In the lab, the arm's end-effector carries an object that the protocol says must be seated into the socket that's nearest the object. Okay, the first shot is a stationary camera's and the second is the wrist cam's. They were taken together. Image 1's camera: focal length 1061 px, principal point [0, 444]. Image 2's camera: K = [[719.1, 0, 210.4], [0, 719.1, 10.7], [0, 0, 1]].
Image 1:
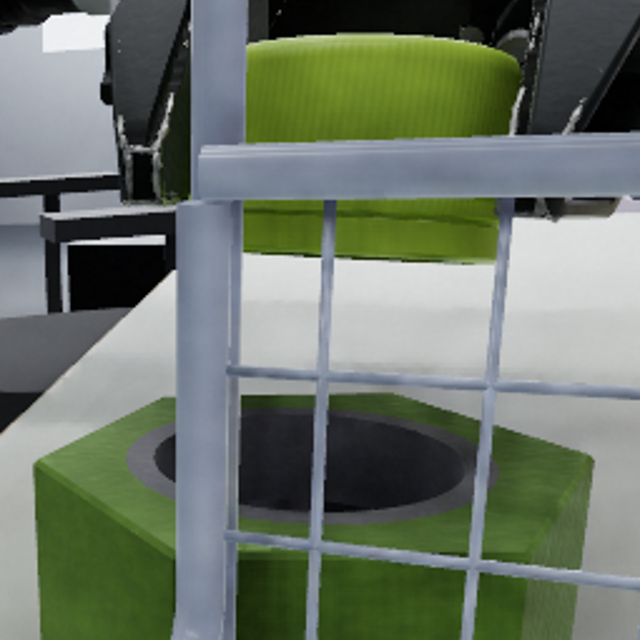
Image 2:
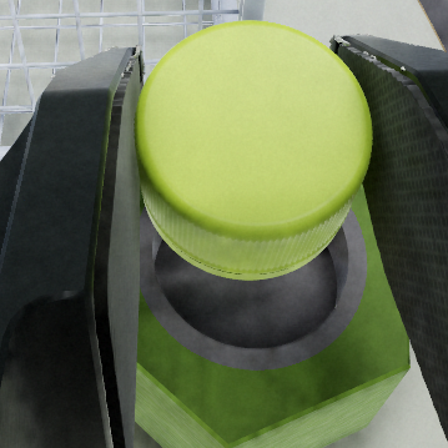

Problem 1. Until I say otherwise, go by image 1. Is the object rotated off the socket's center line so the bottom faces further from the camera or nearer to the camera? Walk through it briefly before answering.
If it were straight, the object would be seen about 81° from end-on
It's seen about 91° from end-on
Its top leans 91 - 81 = 10° further from the camera, so its bottom points nearer to the camera
Answer: Nearer
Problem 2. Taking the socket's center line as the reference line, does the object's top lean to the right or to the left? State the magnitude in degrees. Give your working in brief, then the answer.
Bottom at [336, 257]
10 mm back along its center line: [348, 152]
If it were straight, that would be at [341, 151]
The difference has a component of 7.0 px to the right
At about 10.98 px/mm, that's 7.0 / 10.98 = 0.6 mm
Its top leans asin(0.6 / 10) = 3° that way, so its bottom points to the left
Answer: 3 deg right
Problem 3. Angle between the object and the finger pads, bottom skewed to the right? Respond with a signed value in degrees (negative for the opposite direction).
0
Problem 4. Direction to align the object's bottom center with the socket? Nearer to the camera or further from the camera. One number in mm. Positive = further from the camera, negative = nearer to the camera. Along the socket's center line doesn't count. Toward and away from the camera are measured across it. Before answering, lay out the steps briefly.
Image 1: bottom at [336, 257], socket at [304, 456]
Image 2: bottom at [245, 172], socket at [250, 246]
Let g be the gap along the axis, d the offset away from image 1's camera, and s the offset to the right in image 1
s ≈ 2.3 mm
In image 1 it looks 19.8 mm out along the axis: 0.95 g + 0.32 d = 19.8
In image 2 it looks 9.5 mm out along the axis: 0.44 g - 0.82 d - 0.37 s = 9.5
Solving: g = 21.3 mm, d = -1.2 mm
Answer: 1.2
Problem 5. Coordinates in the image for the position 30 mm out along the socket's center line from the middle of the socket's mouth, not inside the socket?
[315, 165]
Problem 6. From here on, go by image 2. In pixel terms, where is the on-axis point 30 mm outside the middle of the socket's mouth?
[269, 142]
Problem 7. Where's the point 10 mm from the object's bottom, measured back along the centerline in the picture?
[249, 143]
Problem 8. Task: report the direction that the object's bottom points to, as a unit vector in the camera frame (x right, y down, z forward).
[-0.02, 0.56, 0.83]
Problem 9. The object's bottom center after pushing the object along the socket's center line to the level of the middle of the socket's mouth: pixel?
[235, 241]
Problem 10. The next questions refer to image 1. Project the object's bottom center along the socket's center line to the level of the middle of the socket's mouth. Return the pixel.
[326, 461]
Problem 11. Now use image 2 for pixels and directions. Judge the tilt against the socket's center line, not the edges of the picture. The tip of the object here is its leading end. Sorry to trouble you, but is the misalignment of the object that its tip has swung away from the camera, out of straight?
Yes
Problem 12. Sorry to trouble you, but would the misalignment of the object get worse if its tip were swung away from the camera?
Yes
